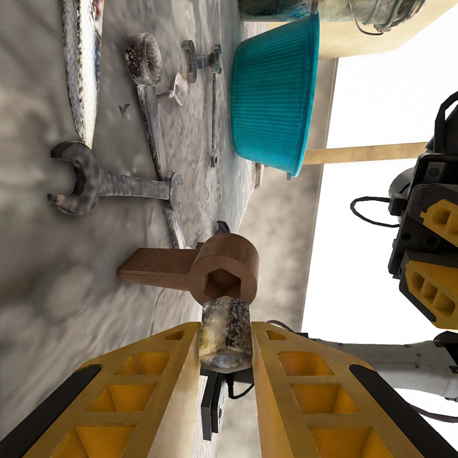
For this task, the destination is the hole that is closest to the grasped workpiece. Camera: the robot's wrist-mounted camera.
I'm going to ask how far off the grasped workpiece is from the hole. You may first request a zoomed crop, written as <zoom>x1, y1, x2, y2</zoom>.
<zoom>120, 190, 300, 370</zoom>
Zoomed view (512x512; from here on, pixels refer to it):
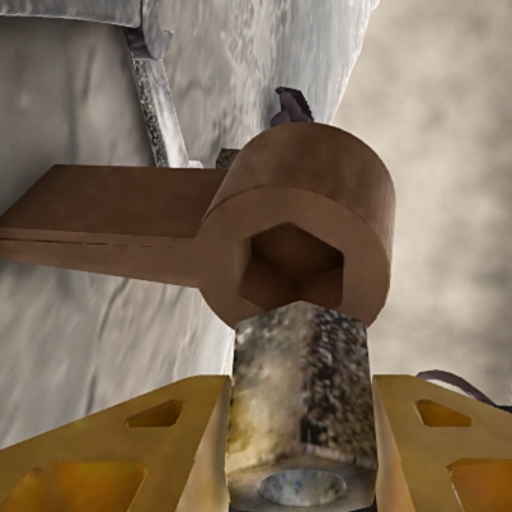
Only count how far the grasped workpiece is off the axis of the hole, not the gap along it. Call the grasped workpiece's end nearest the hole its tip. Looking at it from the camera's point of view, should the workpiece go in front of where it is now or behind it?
behind
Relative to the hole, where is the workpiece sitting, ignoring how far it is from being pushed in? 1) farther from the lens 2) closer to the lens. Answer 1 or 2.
2
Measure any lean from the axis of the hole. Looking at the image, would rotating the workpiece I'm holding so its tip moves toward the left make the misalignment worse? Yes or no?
Yes
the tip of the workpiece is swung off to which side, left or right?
left
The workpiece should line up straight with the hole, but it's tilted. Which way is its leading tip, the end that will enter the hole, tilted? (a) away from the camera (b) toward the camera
b
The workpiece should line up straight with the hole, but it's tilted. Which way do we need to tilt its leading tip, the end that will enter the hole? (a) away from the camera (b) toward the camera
a
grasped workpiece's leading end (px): [301, 343]
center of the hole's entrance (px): [288, 274]
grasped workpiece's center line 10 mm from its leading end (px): [301, 415]
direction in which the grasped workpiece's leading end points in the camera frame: [-0.01, -0.63, 0.77]
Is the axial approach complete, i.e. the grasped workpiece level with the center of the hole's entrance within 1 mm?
no
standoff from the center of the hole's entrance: 20.2 mm
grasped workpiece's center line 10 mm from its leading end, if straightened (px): [288, 401]
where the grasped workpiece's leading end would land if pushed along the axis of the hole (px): [321, 256]
